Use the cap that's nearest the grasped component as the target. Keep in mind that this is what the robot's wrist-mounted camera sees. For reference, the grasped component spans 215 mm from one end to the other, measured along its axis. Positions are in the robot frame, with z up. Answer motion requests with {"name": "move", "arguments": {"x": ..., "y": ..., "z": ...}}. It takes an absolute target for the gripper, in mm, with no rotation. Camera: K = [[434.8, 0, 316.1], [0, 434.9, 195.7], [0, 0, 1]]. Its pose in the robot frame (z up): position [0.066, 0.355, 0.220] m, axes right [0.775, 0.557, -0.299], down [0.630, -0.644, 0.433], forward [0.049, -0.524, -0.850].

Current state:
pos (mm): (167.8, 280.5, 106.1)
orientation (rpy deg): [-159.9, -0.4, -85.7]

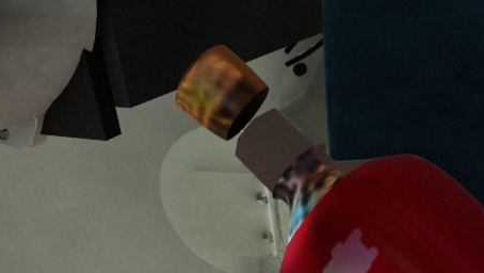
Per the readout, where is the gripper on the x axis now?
167.8
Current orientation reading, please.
[-159.9, -0.4, -85.7]
